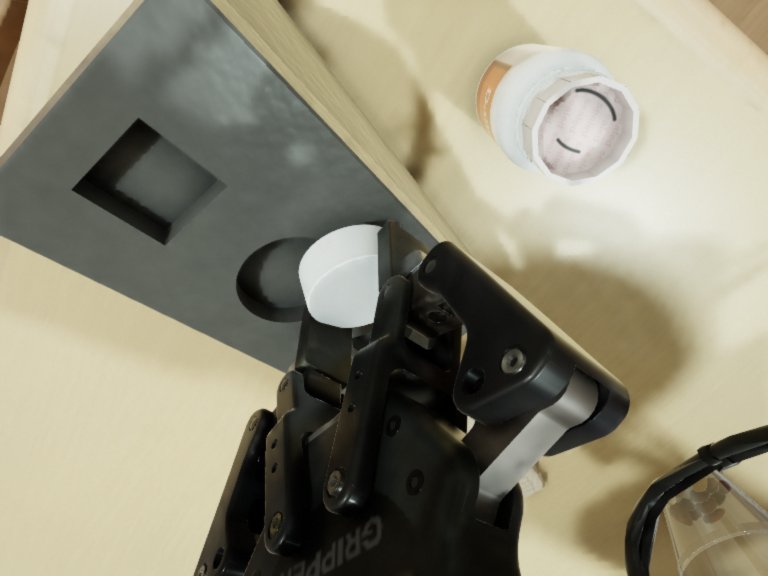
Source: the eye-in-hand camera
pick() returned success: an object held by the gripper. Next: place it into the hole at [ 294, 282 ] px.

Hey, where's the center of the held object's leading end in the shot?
(351, 264)
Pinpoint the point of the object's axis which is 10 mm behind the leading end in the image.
(358, 282)
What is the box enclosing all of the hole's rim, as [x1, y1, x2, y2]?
[236, 237, 348, 322]
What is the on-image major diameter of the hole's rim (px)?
114
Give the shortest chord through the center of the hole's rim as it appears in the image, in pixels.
84
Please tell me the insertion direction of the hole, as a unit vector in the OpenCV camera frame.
[-0.28, -0.65, 0.70]
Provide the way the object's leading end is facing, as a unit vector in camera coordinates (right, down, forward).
[-0.30, -0.75, 0.59]
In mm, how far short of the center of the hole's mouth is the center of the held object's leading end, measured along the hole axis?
7.6 mm
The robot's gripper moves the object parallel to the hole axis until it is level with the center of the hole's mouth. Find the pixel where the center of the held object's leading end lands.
(347, 253)
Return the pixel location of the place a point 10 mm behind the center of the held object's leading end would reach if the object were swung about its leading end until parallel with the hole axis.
(357, 279)
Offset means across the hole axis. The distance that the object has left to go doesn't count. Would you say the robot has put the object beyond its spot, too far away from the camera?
No
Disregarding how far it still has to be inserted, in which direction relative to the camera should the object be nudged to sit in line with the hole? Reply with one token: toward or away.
away
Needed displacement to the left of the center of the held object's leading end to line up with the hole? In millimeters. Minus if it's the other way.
25.4
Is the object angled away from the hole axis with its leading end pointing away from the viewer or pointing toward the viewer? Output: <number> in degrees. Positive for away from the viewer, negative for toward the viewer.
-9
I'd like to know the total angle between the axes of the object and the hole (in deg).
9
